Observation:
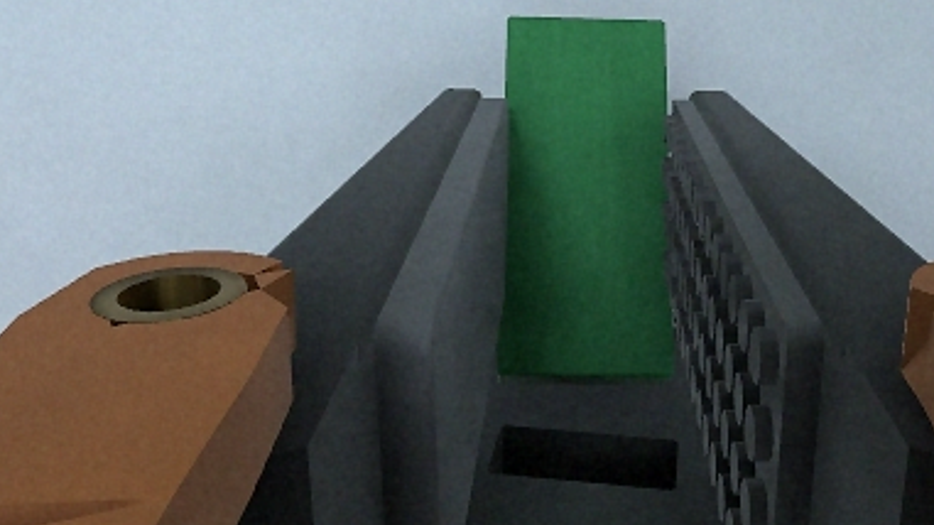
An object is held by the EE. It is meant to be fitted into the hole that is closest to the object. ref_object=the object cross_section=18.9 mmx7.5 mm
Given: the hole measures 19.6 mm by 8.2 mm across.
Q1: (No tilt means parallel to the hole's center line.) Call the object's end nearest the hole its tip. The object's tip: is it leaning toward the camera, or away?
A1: toward
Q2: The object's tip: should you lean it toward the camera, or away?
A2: away
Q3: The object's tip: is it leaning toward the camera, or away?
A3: toward
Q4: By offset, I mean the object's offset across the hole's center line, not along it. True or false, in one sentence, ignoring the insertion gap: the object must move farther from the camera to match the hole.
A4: False, it must not move farther from the camera.
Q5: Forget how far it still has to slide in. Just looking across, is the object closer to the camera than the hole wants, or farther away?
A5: farther away
